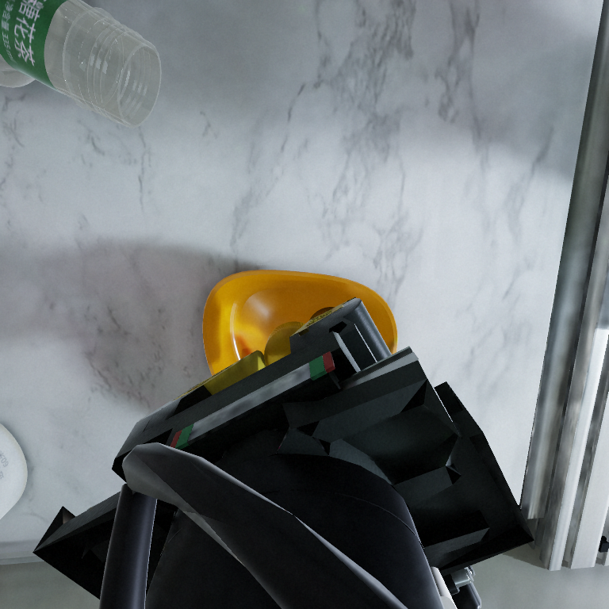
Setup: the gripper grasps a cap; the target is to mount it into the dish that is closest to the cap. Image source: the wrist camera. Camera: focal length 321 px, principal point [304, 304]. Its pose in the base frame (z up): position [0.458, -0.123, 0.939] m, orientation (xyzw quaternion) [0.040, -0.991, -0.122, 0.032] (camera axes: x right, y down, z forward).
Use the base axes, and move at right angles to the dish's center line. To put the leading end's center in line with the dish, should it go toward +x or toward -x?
-x
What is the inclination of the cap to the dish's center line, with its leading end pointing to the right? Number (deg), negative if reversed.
5
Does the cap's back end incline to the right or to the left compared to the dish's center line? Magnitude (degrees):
Left, 5°
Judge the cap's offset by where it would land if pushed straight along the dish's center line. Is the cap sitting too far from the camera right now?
No
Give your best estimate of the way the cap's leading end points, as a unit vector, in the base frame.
[-0.10, 0.01, -1.00]
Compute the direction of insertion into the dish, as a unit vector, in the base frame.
[0.00, 0.00, -1.00]
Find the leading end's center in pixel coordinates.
[294, 348]
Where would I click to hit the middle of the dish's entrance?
[296, 356]
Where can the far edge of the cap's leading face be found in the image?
[296, 374]
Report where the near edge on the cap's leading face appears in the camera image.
[292, 321]
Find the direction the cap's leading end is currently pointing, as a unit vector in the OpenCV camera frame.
[0.04, -0.23, 0.97]
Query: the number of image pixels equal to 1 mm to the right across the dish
1.8
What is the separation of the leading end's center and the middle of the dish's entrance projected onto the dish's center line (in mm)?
5.7 mm
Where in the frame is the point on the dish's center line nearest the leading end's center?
[297, 360]
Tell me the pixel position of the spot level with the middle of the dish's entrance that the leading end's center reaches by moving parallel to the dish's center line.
[294, 344]
